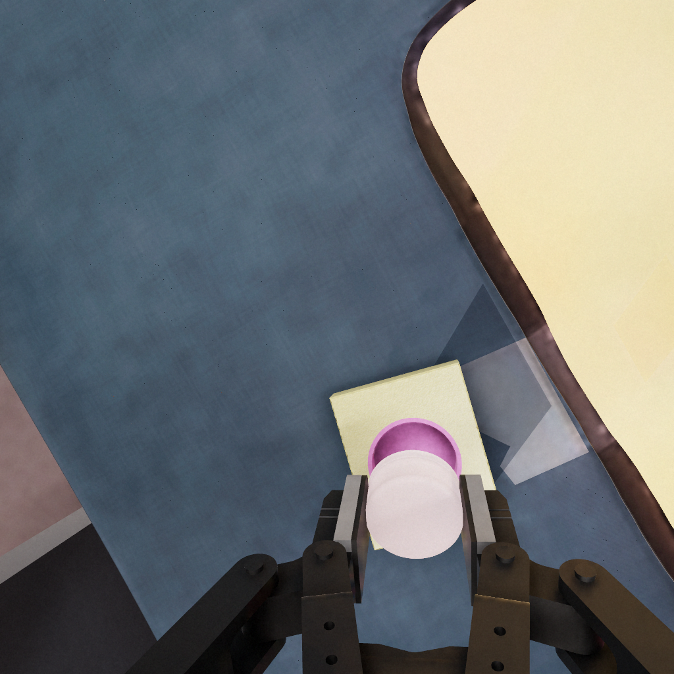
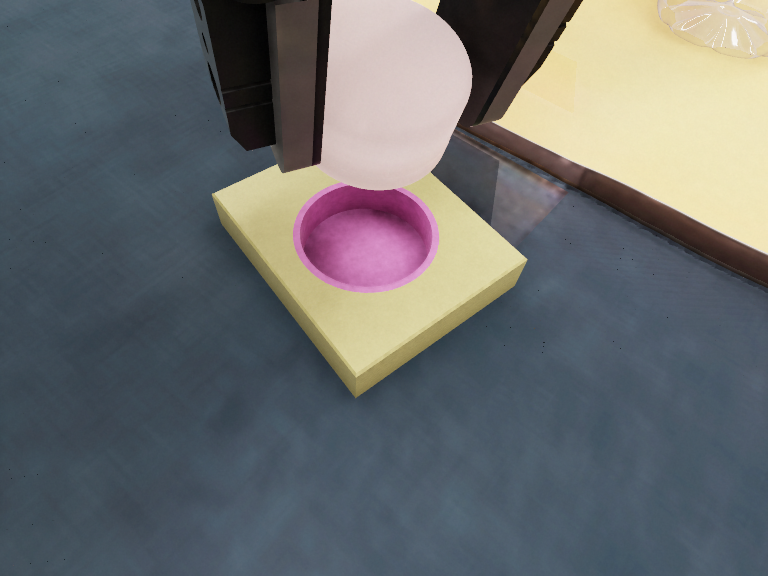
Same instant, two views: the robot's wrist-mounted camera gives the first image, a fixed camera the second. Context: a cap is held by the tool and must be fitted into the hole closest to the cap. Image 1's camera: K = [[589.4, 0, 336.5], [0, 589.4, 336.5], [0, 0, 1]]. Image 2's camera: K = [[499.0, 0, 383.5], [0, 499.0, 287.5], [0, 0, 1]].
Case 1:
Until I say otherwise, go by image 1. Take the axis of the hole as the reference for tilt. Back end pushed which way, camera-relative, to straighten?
Toward the camera.
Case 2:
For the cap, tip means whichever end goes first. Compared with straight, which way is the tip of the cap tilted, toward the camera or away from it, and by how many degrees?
Toward the camera, 16°
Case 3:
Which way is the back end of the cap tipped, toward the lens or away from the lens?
Away from the lens
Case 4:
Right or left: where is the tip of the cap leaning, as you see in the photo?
left
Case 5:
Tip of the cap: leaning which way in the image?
Left
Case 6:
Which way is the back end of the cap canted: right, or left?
It's canted right.
